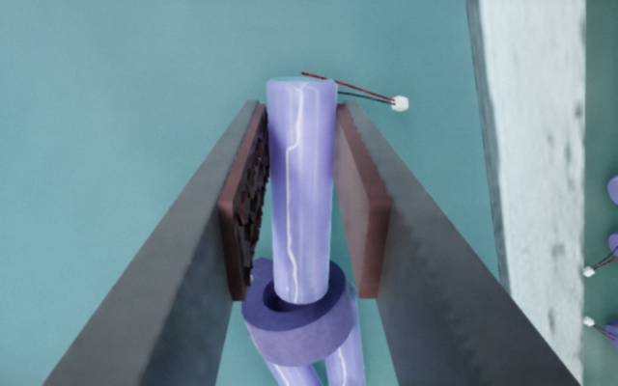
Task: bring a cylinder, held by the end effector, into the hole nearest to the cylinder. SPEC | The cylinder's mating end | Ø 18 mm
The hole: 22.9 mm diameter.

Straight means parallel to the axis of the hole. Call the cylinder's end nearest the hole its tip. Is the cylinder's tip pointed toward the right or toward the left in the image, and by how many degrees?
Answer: Toward the left, 14°
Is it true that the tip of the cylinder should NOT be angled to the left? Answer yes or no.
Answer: yes
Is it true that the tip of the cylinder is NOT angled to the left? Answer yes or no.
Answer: no
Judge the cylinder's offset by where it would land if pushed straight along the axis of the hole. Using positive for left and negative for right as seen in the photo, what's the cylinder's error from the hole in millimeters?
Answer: -2.9 mm
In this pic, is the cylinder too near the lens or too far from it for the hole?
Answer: Too near
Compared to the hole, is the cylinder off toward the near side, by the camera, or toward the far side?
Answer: Toward the near side, 7.5 mm.
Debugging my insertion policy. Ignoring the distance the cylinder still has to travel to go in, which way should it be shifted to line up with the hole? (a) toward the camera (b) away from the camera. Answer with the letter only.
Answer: b
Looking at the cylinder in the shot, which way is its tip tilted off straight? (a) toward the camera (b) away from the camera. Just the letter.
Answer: b
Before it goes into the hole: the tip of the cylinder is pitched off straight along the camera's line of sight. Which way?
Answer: Away from the lens
